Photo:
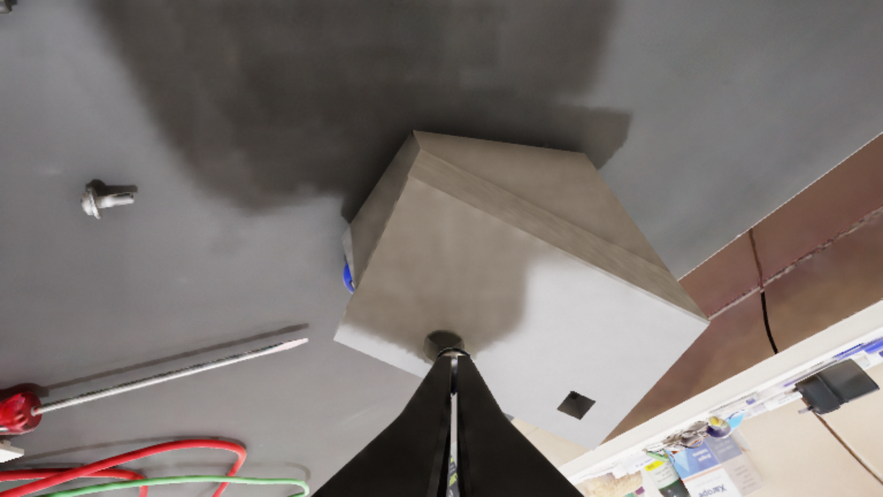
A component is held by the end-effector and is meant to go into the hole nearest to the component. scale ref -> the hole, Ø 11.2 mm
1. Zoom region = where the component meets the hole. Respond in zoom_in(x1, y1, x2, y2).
zoom_in(380, 310, 500, 430)
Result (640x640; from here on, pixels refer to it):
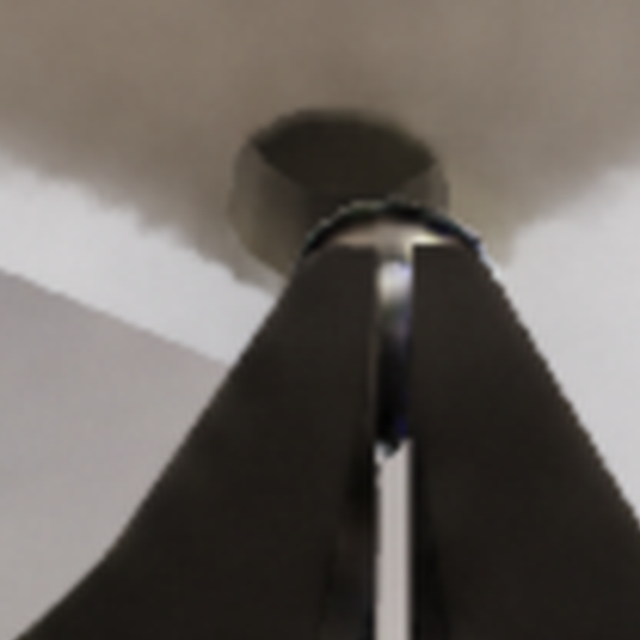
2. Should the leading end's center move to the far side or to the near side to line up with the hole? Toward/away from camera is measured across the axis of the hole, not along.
near side
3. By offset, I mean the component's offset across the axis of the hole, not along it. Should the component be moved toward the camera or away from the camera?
toward the camera
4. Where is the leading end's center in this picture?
x=396, y=270
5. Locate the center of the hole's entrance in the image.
x=336, y=200
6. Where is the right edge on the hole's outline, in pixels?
x=450, y=211
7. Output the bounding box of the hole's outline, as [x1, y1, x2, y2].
[225, 107, 448, 290]
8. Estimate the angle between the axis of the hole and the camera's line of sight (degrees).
37°
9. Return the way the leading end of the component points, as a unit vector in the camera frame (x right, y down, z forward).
[0.08, -0.40, 0.91]
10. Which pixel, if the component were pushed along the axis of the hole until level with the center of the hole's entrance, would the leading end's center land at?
x=398, y=246
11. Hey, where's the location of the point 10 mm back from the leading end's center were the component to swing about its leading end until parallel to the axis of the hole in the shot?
x=386, y=413
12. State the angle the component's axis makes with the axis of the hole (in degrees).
1°
